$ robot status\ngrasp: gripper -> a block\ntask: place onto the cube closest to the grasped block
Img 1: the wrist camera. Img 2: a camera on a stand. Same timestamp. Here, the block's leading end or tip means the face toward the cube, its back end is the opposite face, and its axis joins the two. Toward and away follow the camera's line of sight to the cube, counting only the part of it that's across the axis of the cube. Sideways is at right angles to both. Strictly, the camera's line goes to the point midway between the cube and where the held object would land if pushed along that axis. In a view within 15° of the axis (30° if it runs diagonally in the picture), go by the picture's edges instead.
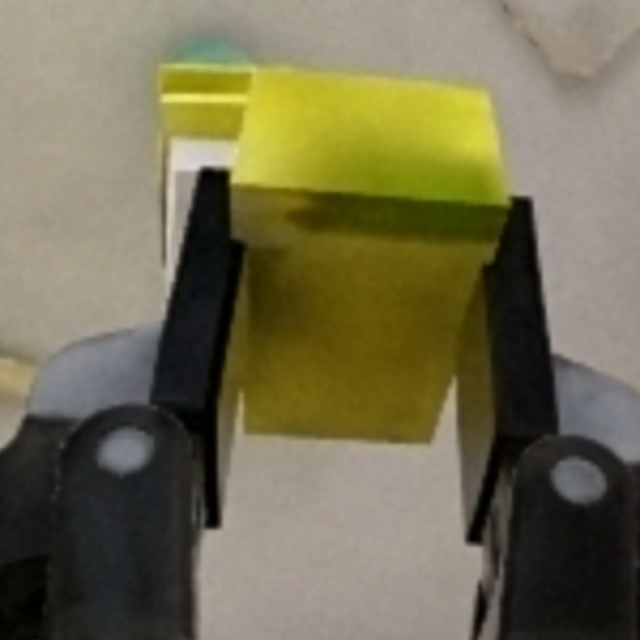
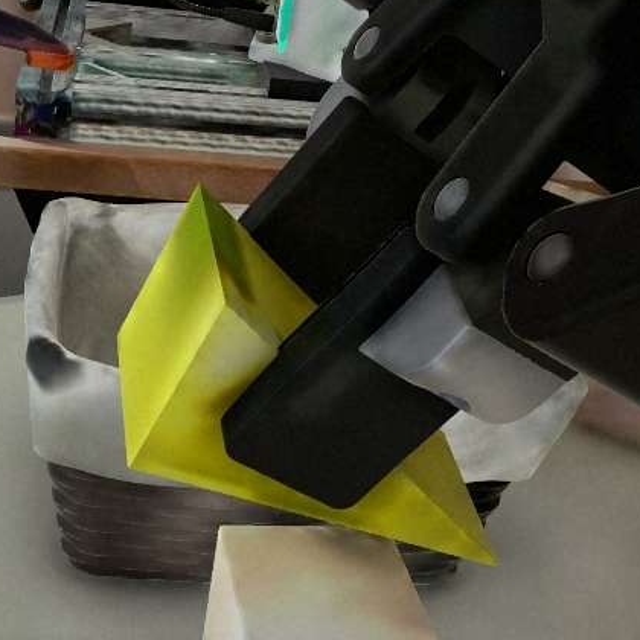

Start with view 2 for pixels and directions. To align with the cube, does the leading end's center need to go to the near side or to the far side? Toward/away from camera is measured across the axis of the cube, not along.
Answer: Near side
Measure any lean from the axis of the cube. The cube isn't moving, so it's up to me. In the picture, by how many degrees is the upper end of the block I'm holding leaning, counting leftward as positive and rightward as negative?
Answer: -20°
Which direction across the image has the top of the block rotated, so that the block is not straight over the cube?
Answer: Right
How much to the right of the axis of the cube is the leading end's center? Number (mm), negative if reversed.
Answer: -6.9
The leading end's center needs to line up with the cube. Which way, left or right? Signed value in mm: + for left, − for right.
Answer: -6.9
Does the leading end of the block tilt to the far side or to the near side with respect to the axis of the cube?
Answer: Far side
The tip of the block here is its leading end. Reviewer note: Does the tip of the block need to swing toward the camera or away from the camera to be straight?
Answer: The tip needs to swing 2° toward the camera.
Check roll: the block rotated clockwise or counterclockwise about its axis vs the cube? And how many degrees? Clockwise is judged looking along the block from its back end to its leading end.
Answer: Counterclockwise, 1 degree
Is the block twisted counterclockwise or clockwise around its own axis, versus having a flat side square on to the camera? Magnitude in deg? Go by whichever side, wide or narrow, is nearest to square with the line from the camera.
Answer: Counterclockwise, 33 degrees
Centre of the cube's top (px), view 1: (264, 266)
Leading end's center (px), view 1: (353, 276)
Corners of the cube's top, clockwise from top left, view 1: (169, 168), (365, 177), (352, 355), (165, 354)
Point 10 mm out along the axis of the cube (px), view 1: (271, 285)
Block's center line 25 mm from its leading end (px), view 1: (350, 391)
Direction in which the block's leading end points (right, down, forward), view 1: [-0.04, -0.58, 0.82]
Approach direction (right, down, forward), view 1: [-0.23, -0.30, 0.93]
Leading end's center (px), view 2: (303, 449)
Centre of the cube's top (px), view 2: (324, 582)
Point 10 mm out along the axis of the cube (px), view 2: (335, 529)
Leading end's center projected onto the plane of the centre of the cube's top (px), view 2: (287, 538)
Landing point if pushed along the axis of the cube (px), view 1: (335, 246)
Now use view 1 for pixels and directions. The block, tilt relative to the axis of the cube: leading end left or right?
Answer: Right
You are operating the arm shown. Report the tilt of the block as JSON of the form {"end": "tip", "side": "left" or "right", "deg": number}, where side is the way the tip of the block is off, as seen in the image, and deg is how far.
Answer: {"end": "tip", "side": "right", "deg": 16}
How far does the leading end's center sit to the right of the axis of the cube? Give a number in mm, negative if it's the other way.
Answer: +11.0
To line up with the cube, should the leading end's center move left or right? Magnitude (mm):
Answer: Left, 11.0 mm
